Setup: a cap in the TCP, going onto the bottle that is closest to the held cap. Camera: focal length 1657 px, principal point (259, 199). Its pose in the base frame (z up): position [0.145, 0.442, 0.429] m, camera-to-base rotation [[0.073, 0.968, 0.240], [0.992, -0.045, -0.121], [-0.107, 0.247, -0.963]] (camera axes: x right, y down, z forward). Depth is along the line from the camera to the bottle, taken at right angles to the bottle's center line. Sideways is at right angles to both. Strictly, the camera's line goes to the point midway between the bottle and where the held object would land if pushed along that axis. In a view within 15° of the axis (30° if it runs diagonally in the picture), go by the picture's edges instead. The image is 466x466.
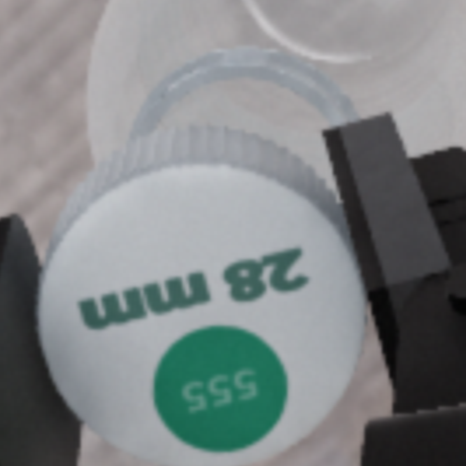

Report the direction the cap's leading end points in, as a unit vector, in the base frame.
[-0.01, -0.12, -0.99]
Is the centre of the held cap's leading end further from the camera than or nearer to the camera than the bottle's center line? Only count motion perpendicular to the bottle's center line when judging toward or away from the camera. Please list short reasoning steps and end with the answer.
Leading end at (203, 276), bottle at (233, 206)
Gap along the axis ≈ 34.2 mm
Pushed straight on, it lands at (244, 192)
Its miss has a component of 17.2 px nearer to the camera
Scale that way ≈ 8.1 px/mm
Offset = 17.2 / 8.1 = 2.1 mm
Answer: nearer
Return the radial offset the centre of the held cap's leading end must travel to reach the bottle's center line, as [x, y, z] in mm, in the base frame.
[1.6, -1.4, 0.0]
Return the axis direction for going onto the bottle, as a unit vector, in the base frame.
[0.00, 0.00, -1.00]
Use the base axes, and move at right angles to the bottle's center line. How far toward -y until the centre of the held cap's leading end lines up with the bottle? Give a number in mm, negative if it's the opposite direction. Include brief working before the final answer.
Move to the right ≈ -0.4 mm, along [0.49, 0.87, 0.00]
Move further from the camera ≈ 2.1 mm, along [0.87, -0.49, 0.00]
y: -0.4 × 0.87 + 2.1 × -0.49 = -1.4 mm
Answer: 1.4
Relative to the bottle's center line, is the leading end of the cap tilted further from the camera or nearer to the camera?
further
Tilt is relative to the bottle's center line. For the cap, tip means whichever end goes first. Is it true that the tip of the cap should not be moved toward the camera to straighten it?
No
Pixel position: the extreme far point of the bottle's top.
(188, 300)
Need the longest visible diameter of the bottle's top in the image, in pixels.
220
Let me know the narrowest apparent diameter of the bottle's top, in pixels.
209
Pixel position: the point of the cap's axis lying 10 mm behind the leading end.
(201, 308)
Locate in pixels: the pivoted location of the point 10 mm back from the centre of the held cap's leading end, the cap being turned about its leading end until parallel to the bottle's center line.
(188, 308)
